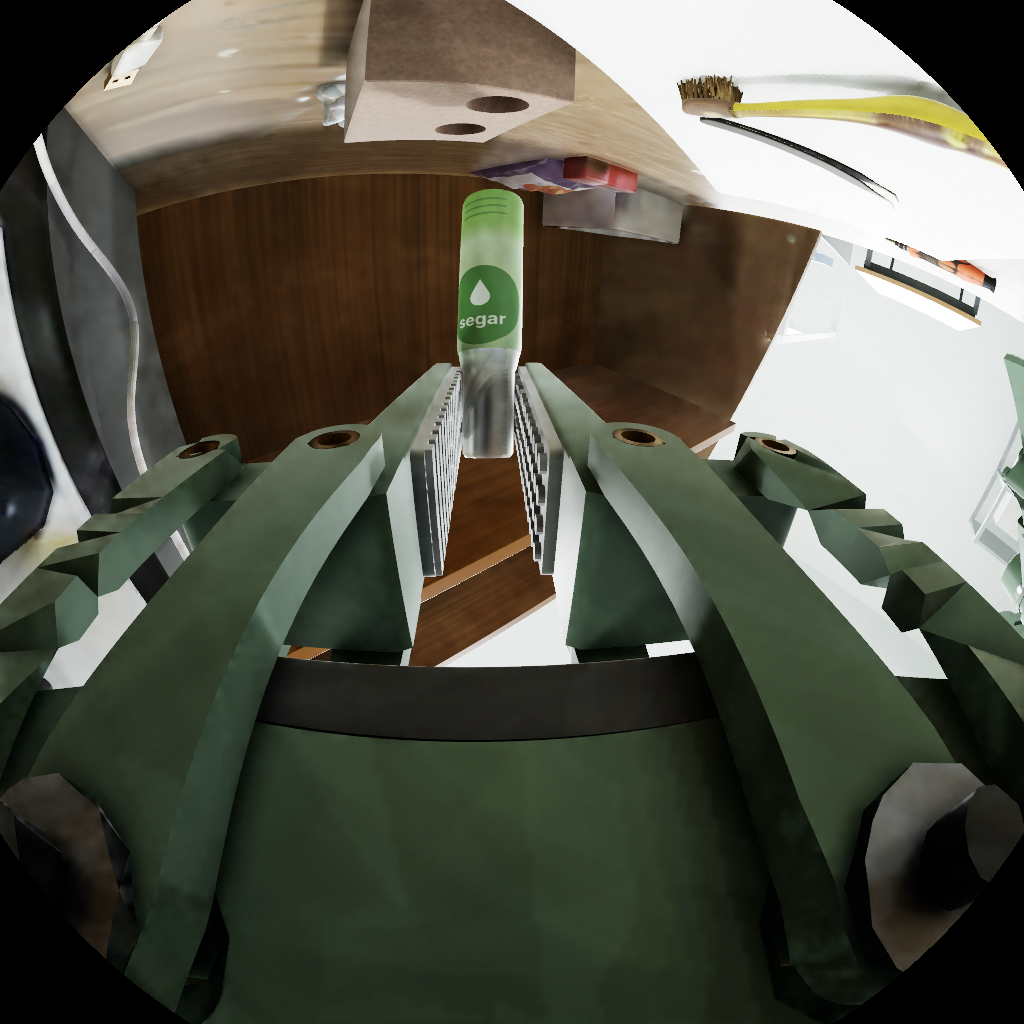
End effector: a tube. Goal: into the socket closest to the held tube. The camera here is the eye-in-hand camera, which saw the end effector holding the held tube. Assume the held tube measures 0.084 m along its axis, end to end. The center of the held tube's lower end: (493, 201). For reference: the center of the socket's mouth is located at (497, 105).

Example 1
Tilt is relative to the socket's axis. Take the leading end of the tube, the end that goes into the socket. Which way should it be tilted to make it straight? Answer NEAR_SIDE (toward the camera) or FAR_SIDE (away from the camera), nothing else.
NEAR_SIDE
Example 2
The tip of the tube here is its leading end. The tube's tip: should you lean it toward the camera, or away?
toward
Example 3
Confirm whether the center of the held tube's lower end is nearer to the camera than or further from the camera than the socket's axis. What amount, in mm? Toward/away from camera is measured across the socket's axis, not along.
9 mm nearer
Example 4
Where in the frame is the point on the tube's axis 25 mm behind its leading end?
(492, 268)
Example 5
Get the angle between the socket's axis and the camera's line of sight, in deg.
71
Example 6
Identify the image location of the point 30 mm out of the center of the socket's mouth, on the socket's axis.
(494, 181)
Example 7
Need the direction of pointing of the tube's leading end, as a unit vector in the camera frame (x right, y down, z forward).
[0.00, -0.98, -0.19]
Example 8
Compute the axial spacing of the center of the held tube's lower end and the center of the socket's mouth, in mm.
38
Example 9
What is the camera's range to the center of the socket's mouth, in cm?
16.2 cm
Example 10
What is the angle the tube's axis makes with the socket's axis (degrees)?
27
